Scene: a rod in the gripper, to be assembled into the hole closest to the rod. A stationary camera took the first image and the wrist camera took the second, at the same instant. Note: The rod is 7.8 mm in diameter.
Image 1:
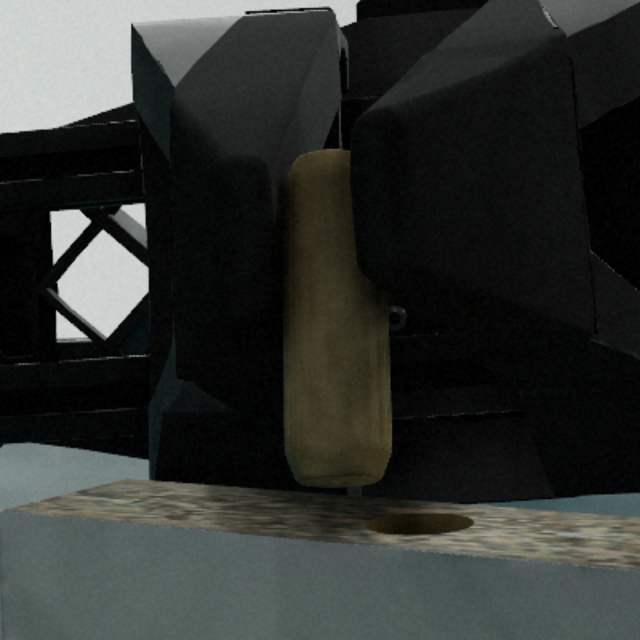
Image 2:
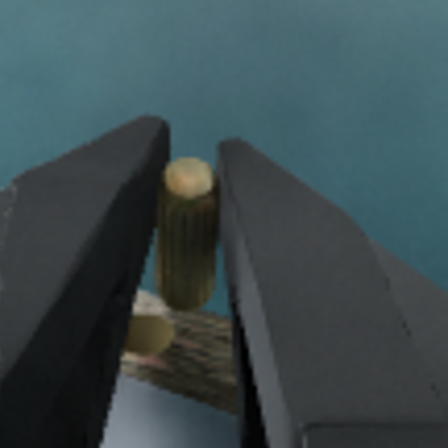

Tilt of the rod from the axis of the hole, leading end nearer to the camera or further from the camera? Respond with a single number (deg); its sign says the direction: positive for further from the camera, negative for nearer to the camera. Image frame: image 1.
-20
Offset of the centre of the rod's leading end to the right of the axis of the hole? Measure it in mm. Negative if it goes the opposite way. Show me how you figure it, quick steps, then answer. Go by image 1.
Leading end at (339, 482), hole at (419, 524)
Gap along the axis ≈ 3.8 mm
Pushed straight in, it lands at (340, 535)
Its miss has a component of 79.5 px to the left
Scale that way ≈ 13.77 px/mm
Offset = 79.5 / 13.77 = 5.8 mm
=> -5.8
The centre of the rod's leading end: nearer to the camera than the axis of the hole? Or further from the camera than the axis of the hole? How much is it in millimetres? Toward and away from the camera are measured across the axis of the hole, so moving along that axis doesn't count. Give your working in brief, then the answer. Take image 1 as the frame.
Image 1: leading end at (339, 482), hole at (419, 524)
Image 2: leading end at (184, 293), hole at (143, 334)
Let g be the gap along the axis, d the offset away from image 1's camera, and s the offset to the right in image 1
s ≈ -5.8 mm
In image 1 it looks 3.1 mm out along the axis: 0.98 g + 0.21 d + 0.01 s = 3.1
In image 2 it looks 4.9 mm out along the axis: 0.78 g - 0.63 d - 0.03 s = 4.9
Solving: g = 3.8 mm, d = -2.8 mm
=> nearer, 2.8 mm
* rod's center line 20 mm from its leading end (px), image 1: (333, 219)
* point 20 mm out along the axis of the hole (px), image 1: (413, 253)
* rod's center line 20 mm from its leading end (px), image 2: (188, 200)
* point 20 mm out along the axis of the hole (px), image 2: (138, 201)
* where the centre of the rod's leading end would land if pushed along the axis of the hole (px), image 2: (184, 317)
